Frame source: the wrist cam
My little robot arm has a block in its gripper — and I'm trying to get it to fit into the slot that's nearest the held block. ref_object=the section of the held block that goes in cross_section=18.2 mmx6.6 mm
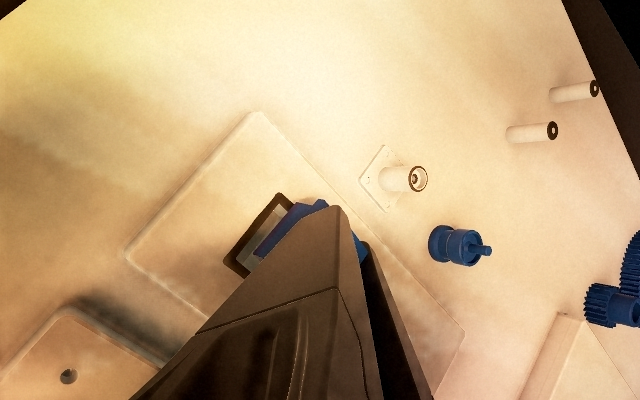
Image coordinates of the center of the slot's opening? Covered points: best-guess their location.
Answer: (267, 238)
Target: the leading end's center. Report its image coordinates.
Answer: (282, 235)
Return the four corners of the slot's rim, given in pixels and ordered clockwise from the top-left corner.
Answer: (279, 202), (297, 219), (254, 275), (234, 258)
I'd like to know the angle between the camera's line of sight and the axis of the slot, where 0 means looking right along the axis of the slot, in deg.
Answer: 26
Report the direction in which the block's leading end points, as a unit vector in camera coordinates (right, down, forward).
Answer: [-0.62, -0.12, 0.78]
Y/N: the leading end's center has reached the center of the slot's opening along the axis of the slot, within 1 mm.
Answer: no
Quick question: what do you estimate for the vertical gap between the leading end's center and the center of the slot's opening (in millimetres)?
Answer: 4.6
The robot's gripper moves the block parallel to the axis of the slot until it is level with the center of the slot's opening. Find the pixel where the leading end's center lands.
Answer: (274, 233)
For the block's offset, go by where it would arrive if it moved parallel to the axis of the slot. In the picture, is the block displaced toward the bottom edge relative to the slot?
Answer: No
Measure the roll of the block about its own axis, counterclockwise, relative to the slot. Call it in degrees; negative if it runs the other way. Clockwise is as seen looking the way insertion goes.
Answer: -3
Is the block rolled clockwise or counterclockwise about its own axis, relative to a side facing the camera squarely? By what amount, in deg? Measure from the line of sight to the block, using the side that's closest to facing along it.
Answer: 25° clockwise
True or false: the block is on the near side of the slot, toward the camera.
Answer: False
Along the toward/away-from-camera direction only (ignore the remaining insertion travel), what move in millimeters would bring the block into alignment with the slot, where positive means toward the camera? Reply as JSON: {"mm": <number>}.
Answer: {"mm": 1.8}
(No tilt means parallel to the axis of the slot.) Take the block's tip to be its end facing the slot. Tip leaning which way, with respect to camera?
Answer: Toward the camera.
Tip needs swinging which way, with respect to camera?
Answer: Away from the camera.
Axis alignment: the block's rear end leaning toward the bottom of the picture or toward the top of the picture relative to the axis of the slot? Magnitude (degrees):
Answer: 3° down
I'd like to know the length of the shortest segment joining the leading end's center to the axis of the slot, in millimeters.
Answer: 2.6
